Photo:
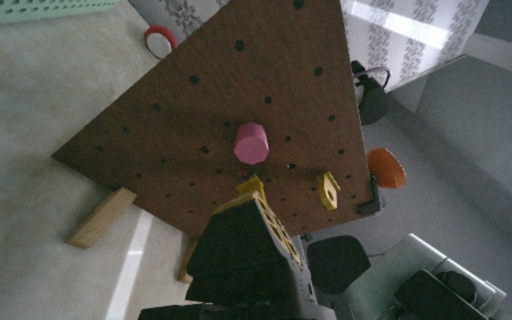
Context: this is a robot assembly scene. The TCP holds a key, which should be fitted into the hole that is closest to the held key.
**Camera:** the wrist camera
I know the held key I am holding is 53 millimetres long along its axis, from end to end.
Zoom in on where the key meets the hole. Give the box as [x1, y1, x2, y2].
[200, 150, 300, 250]
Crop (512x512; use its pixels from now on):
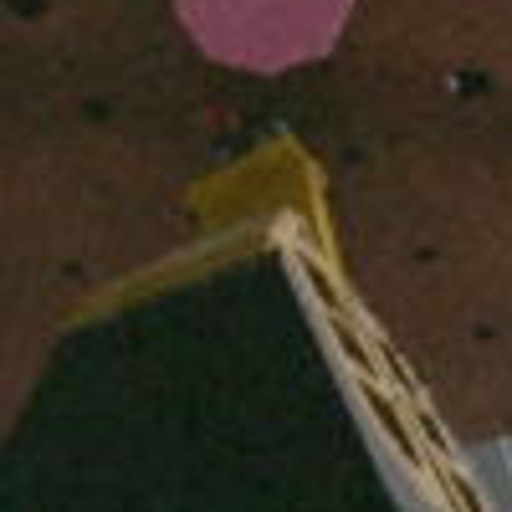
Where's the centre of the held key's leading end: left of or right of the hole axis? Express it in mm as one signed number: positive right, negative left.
4.1
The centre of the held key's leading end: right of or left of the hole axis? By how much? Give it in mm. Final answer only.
Right, 4.1 mm
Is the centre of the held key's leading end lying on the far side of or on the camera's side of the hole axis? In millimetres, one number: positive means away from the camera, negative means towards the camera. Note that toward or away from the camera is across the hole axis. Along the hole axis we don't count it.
-3.1
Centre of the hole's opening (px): x=228, y=133
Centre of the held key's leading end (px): x=247, y=131
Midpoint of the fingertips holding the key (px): x=265, y=236
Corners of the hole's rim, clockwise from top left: x=188, y=114, x=223, y=98, x=267, y=152, x=233, y=166
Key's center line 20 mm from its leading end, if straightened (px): x=244, y=203
